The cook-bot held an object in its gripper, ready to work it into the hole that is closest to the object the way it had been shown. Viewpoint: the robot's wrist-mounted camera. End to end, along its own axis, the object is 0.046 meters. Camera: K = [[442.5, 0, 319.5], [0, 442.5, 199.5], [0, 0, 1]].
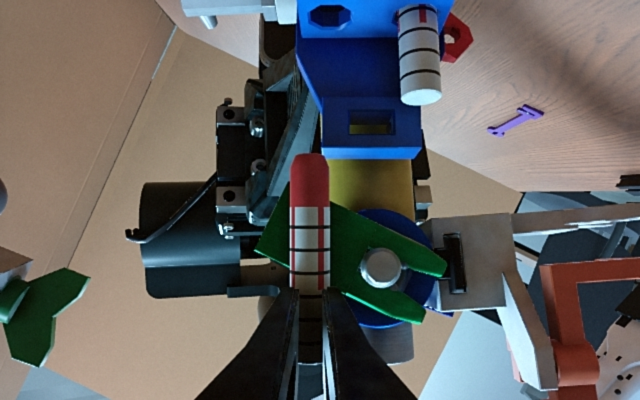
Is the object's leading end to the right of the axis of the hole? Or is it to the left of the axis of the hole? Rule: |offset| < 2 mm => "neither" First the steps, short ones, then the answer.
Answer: Leading end at (309,154), hole at (330,17)
Gap along the axis ≈ 33.0 mm
Pushed straight in, it lands at (309,21)
Its miss has a component of 20.9 px to the left
Scale that way ≈ 4.2 px/mm
Offset = 20.9 / 4.2 = 5.0 mm
Answer: left
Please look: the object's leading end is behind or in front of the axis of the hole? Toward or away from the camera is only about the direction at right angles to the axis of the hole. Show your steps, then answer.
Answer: Leading end at (309,154), hole at (330,17)
Gap along the axis ≈ 33.0 mm
Pushed straight in, it lands at (309,21)
Its miss has a component of 3.2 px away from the viewer
Scale that way ≈ 2.32 px/mm
Offset = 3.2 / 2.32 = 1.4 mm
Answer: behind
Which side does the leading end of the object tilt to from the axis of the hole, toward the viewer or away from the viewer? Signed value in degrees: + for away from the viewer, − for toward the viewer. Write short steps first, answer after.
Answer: If it were straight, the object would be seen about 76° from end-on
It's seen about 82° from end-on
Its tail end leans 82 - 76 = 6° away from the viewer, so its leading end points toward the viewer
Answer: -6
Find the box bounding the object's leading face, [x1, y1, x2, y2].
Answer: [292, 152, 326, 157]
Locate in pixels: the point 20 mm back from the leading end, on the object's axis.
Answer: (309,242)
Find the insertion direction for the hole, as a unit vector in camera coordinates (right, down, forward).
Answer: [0.00, -0.99, 0.15]
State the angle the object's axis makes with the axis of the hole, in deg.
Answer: 6
